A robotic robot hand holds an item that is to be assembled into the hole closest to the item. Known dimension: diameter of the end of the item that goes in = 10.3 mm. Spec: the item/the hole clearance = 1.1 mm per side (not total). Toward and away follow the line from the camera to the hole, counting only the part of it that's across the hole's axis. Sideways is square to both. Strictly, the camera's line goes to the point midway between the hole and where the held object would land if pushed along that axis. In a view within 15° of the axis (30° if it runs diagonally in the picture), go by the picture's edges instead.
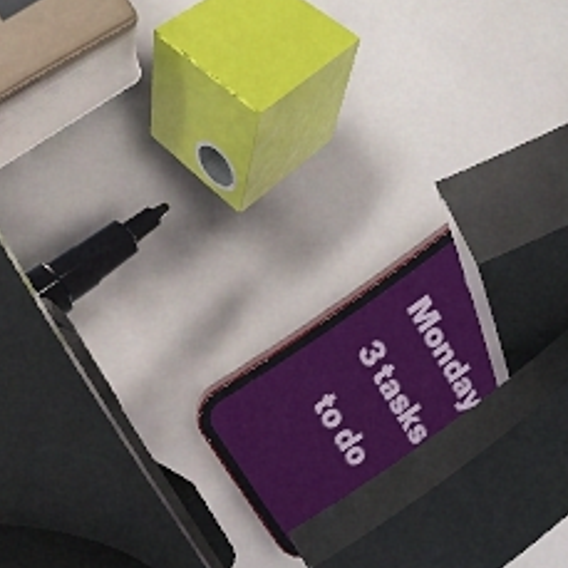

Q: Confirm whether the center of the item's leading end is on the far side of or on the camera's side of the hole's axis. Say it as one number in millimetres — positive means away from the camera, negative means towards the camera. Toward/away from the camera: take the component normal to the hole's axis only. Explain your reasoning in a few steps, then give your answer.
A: Leading end at (169, 203), hole at (215, 166)
Gap along the axis ≈ 15.1 mm
Pushed straight in, it lands at (211, 173)
Its miss has a component of 7.2 px away from the camera
Scale that way ≈ 1.81 px/mm
Offset = 7.2 / 1.81 = 4.0 mm
Final answer: 4.0
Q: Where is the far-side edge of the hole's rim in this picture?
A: (206, 172)
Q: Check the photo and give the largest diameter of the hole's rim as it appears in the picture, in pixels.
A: 48 px
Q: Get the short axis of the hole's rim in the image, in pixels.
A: 23 px
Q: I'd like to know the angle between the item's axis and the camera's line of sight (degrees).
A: 66 deg
